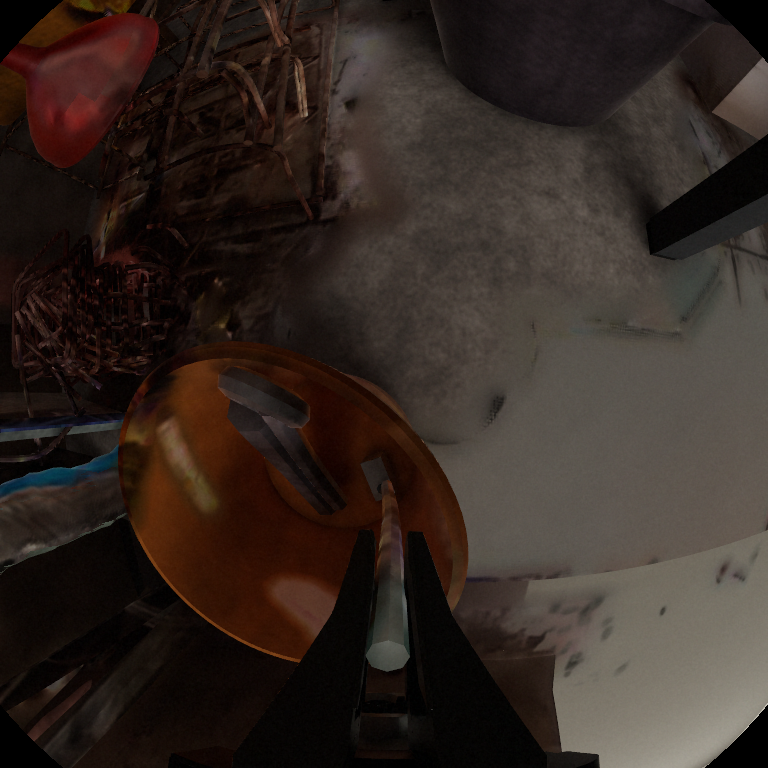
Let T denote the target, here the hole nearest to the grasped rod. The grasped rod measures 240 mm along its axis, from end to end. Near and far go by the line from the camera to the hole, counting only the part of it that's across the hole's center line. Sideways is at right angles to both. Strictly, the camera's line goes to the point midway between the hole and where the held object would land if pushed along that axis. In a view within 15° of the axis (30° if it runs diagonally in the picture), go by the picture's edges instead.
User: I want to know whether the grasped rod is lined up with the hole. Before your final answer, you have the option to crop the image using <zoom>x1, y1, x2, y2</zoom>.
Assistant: <zoom>330, 440, 430, 540</zoom>
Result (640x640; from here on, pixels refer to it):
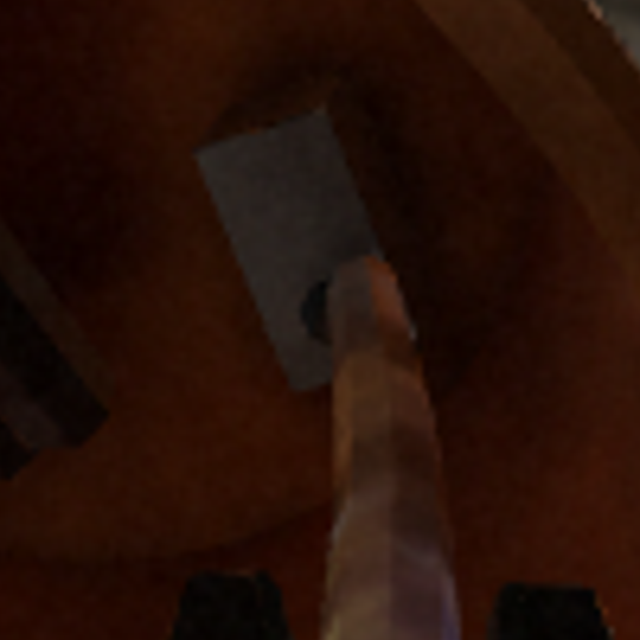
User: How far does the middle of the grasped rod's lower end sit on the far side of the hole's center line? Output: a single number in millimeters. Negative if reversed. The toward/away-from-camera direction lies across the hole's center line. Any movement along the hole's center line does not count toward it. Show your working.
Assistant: Leading end at (364, 290), hole at (339, 313)
Gap along the axis ≈ 3.8 mm
Pushed straight in, it lands at (367, 281)
Its miss has a component of 40.0 px toward the camera
Scale that way ≈ 6.47 px/mm
Offset = 40.0 / 6.47 = 6.2 mm
Answer: -6.2
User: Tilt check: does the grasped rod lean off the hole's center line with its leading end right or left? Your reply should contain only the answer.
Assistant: left
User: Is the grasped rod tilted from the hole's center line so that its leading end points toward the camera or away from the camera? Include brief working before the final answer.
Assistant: If it were straight, the grasped rod would be seen about 21° from end-on
It's seen about 10° from end-on
Its tail end leans 21 - 10 = 11° toward the camera, so its leading end points away from the camera
Answer: away
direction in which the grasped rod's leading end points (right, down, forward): [0.01, 0.12, 0.99]
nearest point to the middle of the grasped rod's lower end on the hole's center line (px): (335, 322)
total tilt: 12°
